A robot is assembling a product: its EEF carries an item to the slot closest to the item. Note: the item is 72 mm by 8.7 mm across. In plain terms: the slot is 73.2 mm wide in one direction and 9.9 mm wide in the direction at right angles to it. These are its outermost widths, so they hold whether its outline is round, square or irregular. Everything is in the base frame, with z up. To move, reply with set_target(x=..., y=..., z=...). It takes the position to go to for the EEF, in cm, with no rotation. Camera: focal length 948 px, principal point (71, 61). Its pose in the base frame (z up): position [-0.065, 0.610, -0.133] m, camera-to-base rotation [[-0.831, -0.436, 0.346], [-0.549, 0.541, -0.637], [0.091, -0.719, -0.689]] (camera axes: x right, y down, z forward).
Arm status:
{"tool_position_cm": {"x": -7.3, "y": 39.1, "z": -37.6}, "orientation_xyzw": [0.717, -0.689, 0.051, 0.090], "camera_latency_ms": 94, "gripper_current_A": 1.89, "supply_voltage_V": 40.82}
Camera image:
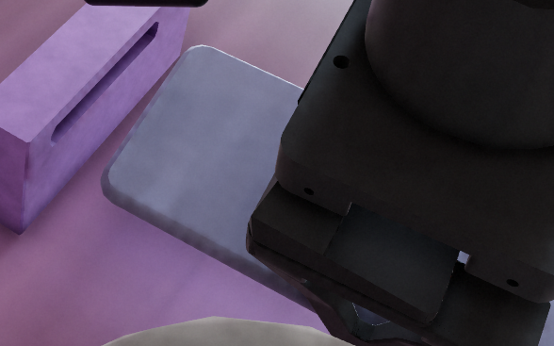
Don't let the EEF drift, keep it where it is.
set_target(x=-7.3, y=39.1, z=-37.6)
